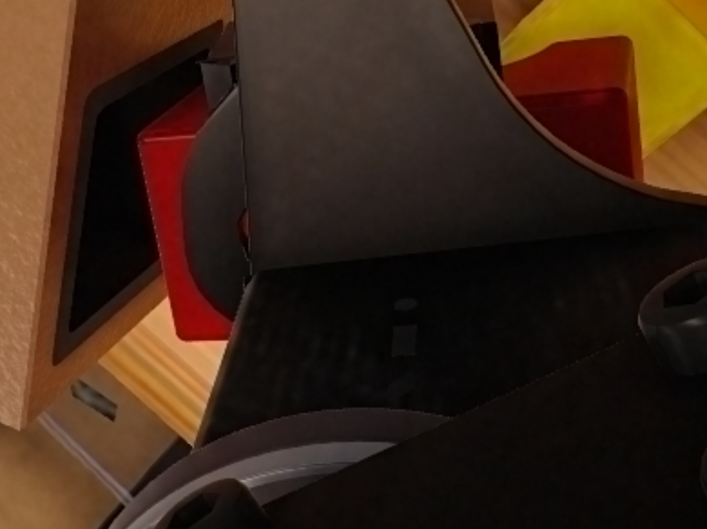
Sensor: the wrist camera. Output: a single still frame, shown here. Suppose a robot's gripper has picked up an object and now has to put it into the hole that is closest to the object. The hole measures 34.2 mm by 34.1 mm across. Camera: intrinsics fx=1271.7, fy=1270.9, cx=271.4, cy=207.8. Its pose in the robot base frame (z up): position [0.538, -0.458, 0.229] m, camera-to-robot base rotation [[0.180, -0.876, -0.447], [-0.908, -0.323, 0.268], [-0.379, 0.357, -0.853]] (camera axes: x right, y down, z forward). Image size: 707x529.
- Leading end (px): (191, 204)
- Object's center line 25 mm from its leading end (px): (363, 193)
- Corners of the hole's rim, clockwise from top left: (97, 111), (211, 44), (177, 243), (67, 336)
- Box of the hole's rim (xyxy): [67, 44, 211, 336]
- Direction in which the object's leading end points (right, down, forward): [-0.95, 0.06, 0.31]
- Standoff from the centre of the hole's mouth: 8.1 mm
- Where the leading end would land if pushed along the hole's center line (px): (140, 185)
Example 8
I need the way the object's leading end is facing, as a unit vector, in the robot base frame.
[-0.36, 0.93, 0.11]
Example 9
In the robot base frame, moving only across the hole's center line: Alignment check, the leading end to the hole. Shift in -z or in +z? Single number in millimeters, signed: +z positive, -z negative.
-0.6
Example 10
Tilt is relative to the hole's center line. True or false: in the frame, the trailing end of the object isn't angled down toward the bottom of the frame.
True
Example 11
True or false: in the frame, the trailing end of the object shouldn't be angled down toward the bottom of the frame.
False
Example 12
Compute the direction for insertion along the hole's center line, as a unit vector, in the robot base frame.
[0.00, 1.00, 0.00]
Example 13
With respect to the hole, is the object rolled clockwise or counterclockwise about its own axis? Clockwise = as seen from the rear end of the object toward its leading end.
Clockwise
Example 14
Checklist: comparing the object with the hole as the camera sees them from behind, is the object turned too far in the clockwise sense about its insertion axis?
Yes
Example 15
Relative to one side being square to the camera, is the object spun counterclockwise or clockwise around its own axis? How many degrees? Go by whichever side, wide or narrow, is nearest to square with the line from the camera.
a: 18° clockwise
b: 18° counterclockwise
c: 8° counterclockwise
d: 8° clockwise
b
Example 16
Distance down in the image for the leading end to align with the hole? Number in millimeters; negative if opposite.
-0.2
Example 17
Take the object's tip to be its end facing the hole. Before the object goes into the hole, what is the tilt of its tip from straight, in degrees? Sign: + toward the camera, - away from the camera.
-5°
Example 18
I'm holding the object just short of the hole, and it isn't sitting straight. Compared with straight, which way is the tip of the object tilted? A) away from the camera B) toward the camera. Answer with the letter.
A
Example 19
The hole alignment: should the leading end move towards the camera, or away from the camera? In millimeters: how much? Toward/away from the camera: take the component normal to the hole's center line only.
0.6 mm away
